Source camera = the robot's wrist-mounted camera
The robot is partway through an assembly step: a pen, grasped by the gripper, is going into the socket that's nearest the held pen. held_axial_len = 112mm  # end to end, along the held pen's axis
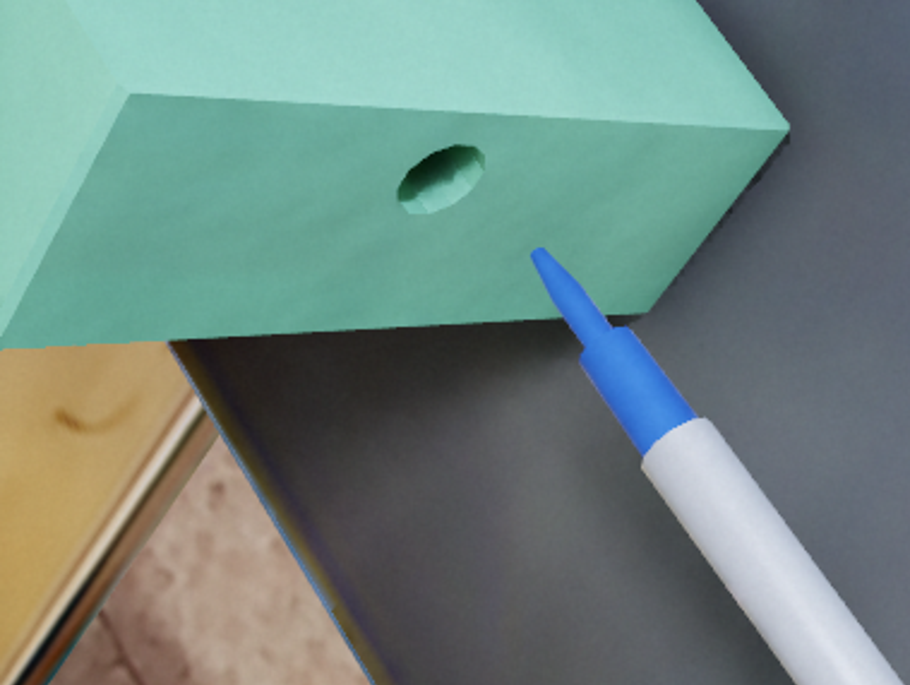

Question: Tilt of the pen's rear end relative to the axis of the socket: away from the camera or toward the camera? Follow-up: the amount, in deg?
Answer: Away, 1°
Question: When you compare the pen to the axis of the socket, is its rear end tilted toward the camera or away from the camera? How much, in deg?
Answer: Away, 1°
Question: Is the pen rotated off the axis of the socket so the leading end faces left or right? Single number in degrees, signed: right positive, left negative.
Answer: -1
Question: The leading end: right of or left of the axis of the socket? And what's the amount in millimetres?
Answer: Right, 2.7 mm
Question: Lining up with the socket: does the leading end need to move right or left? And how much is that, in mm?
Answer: Left, 2.7 mm
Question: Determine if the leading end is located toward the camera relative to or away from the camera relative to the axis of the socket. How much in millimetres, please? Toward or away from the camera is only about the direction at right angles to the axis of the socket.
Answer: Toward, 1.9 mm
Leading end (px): (537, 252)
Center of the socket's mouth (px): (441, 179)
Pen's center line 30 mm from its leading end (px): (775, 580)
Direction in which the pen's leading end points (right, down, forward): [-0.58, -0.77, 0.25]
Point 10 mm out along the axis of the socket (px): (510, 281)
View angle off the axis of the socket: 58°
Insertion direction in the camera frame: [-0.56, -0.78, 0.27]
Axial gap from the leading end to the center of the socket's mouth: 10.3 mm
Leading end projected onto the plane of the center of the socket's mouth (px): (465, 147)
